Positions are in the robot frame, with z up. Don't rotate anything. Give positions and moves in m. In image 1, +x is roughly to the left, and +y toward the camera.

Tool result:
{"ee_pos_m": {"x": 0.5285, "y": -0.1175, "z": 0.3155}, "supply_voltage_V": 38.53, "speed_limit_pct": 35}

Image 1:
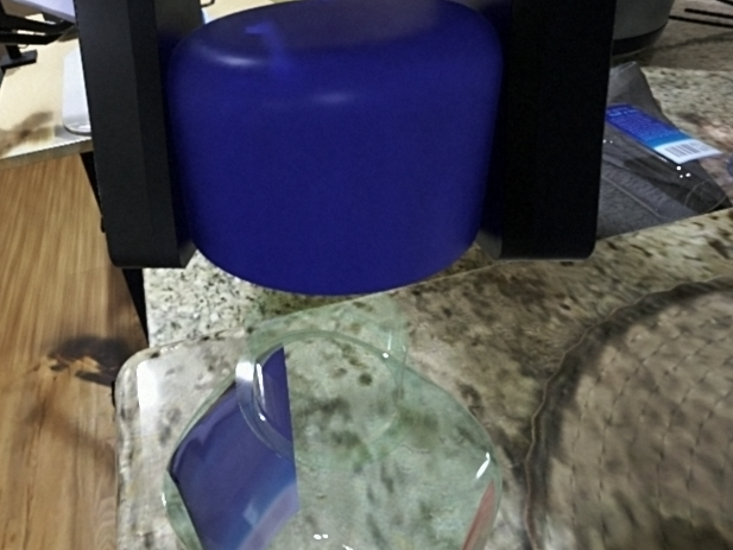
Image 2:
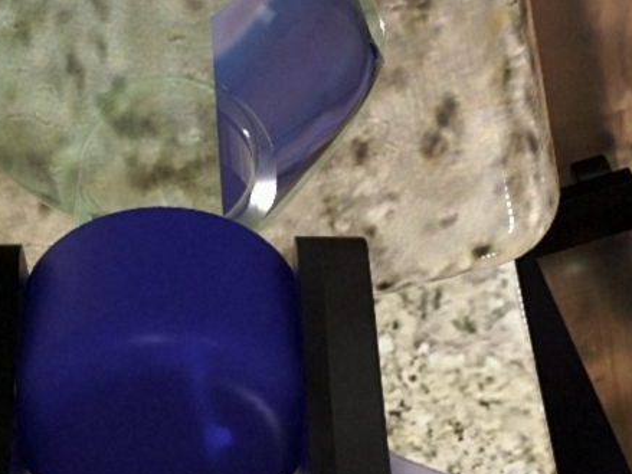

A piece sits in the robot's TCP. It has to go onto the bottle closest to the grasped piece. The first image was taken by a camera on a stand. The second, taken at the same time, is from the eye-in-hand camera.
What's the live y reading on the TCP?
-0.1175 m
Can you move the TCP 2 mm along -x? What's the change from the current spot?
{"x": -0.0020, "y": 0.0000, "z": 0.0000}
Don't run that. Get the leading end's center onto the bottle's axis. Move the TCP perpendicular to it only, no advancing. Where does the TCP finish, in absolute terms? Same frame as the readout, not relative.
{"x": 0.5286, "y": -0.1248, "z": 0.3155}
